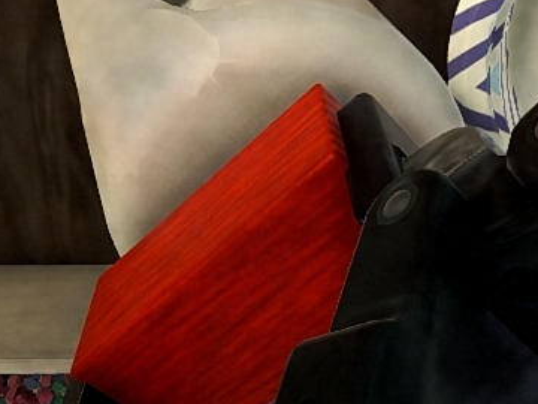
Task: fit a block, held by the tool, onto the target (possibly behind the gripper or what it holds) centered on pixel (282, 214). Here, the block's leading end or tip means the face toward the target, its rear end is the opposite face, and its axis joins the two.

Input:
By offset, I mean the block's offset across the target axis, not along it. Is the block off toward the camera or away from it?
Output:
away

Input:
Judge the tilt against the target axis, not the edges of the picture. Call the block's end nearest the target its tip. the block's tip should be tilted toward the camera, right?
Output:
no

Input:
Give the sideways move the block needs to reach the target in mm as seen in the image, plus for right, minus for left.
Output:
+5.8 mm
